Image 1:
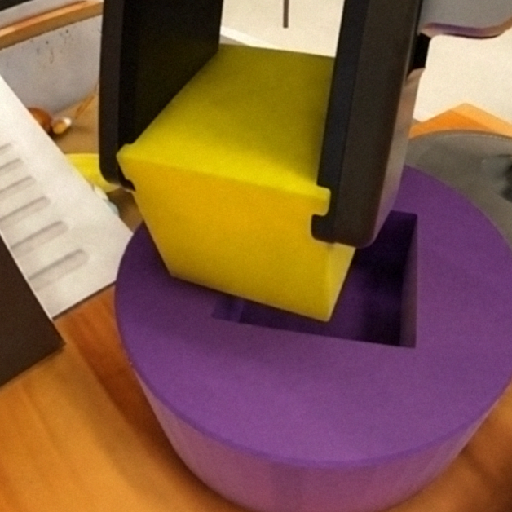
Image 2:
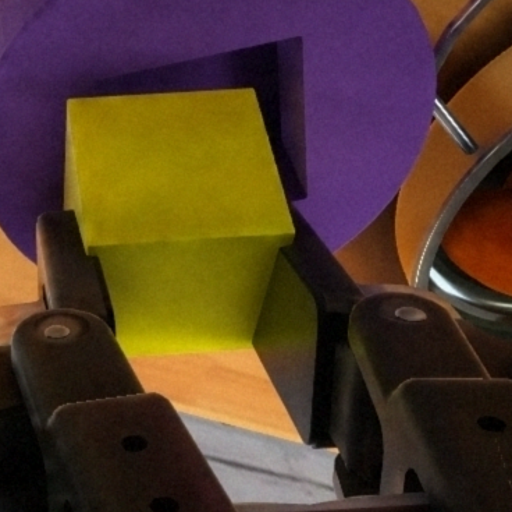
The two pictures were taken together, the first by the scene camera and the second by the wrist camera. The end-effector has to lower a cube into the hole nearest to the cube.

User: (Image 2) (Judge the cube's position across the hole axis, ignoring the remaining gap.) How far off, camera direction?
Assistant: 3.2 mm too close to the camera.
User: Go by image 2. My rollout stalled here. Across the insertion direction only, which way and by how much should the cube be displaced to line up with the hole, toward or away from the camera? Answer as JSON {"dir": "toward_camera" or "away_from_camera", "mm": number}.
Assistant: {"dir": "away_from_camera", "mm": 3.2}
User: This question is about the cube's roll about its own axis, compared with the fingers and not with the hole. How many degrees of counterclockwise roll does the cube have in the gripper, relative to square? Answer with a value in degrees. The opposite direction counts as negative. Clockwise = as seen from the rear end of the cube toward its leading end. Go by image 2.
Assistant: 0
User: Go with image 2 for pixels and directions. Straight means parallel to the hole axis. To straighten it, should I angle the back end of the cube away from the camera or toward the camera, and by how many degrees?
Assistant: Toward the camera, 10 degrees
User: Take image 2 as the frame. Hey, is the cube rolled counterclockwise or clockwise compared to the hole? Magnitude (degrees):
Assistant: 10° clockwise
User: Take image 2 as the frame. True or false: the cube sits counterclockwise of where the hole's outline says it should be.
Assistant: False.
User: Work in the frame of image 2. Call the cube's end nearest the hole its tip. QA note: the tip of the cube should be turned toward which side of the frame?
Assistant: Left
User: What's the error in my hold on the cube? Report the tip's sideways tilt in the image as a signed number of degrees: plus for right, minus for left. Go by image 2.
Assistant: 4°
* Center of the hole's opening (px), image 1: [326, 259]
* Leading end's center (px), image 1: [277, 231]
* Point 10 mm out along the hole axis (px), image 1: [330, 216]
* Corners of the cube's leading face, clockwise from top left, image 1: [239, 161], [376, 191], [328, 323], [170, 275]
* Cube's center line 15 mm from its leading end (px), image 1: [268, 171]
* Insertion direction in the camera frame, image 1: [-0.06, 0.68, 0.73]
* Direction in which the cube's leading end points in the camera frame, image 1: [0.01, 0.55, 0.84]
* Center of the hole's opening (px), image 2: [206, 142]
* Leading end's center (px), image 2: [152, 158]
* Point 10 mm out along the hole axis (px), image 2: [219, 180]
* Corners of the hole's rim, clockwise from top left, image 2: [93, 80], [302, 35], [307, 198], [122, 236]
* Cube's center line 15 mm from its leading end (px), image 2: [166, 230]
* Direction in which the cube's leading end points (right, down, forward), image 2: [-0.07, -0.78, 0.62]
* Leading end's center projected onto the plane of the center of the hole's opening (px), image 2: [149, 145]
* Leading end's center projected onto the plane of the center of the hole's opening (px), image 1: [277, 244]
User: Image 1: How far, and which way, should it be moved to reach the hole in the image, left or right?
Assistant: 9.1 mm right
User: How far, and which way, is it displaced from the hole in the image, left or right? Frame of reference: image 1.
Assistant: 9.1 mm left
